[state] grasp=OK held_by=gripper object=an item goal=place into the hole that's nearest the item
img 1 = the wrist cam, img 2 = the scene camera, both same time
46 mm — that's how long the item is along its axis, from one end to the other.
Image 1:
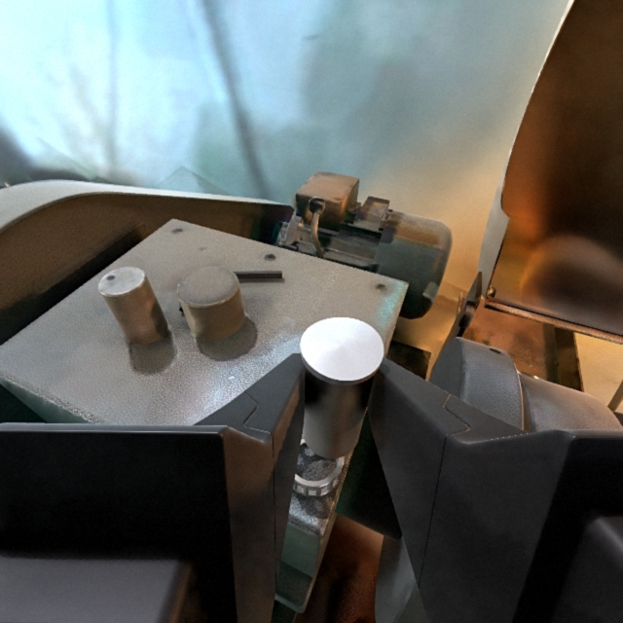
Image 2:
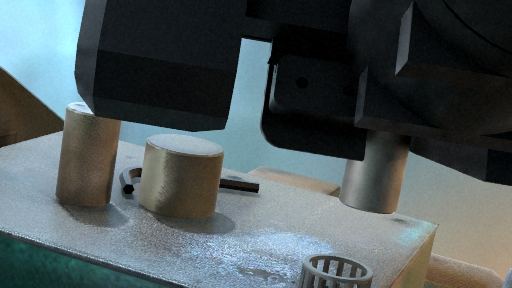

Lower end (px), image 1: (330, 431)
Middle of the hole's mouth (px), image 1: (313, 454)
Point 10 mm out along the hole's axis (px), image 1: (314, 444)
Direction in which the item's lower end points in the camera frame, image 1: [-0.02, 0.73, 0.68]
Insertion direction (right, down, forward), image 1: [-0.02, 0.69, 0.72]
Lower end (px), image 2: (367, 206)
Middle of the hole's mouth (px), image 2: (338, 266)
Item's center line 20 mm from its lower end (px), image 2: (378, 148)
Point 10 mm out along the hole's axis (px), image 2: (343, 239)
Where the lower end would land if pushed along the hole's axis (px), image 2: (354, 269)
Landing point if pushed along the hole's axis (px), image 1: (327, 456)

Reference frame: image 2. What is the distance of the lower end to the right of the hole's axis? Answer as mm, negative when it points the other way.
5.6

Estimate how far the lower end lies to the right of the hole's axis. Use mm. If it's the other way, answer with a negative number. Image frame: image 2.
5.6

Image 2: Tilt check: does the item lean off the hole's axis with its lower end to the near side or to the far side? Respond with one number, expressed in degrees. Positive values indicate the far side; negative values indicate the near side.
-3.4

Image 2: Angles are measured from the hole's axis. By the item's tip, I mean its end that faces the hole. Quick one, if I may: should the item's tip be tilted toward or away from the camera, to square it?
Away

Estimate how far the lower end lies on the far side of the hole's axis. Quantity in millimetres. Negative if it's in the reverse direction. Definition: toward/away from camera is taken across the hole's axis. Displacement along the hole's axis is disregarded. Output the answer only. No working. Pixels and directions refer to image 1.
-0.1
